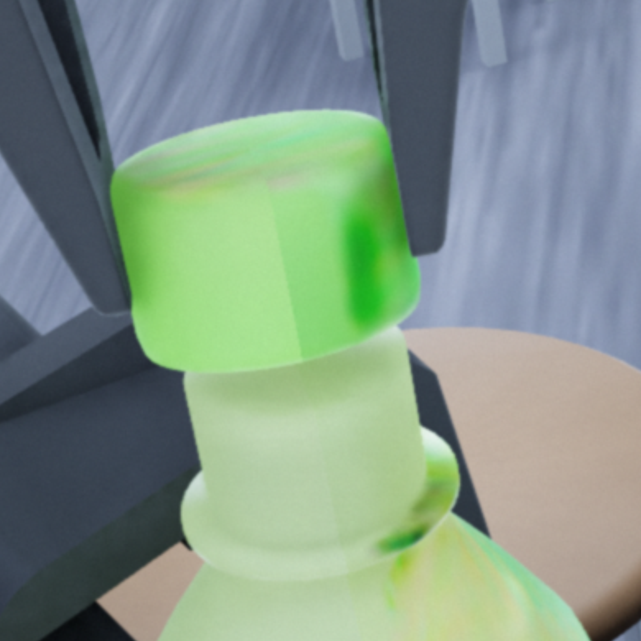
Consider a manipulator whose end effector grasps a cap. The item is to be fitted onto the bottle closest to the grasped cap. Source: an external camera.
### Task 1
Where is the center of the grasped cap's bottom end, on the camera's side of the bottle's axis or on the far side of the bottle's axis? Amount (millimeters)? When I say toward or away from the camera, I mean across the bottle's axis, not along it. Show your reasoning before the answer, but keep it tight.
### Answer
Lower end at (281, 318), bottle at (294, 360)
Gap along the axis ≈ 7.3 mm
Pushed straight on, it lands at (294, 378)
Its miss has a component of 16.9 px towards the camera
Scale that way ≈ 4.59 px/mm
Offset = 16.9 / 4.59 = 3.7 mm
=> camera's side, 3.7 mm
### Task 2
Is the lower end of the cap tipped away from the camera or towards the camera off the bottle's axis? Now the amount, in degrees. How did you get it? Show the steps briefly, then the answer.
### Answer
If it were straight, the cap would be seen about 62° from end-on
It's seen about 72° from end-on
Its back end leans 72 - 62 = 10° away from the camera, so its lower end points towards the camera
=> towards, 10°
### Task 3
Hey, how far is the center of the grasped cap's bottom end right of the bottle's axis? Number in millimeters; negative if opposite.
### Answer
-0.4
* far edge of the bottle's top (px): (283, 308)
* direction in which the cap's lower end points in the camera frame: [0.16, 0.94, 0.30]
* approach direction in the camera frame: [0.14, 0.88, 0.46]
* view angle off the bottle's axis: 61°
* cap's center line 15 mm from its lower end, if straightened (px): (255, 192)
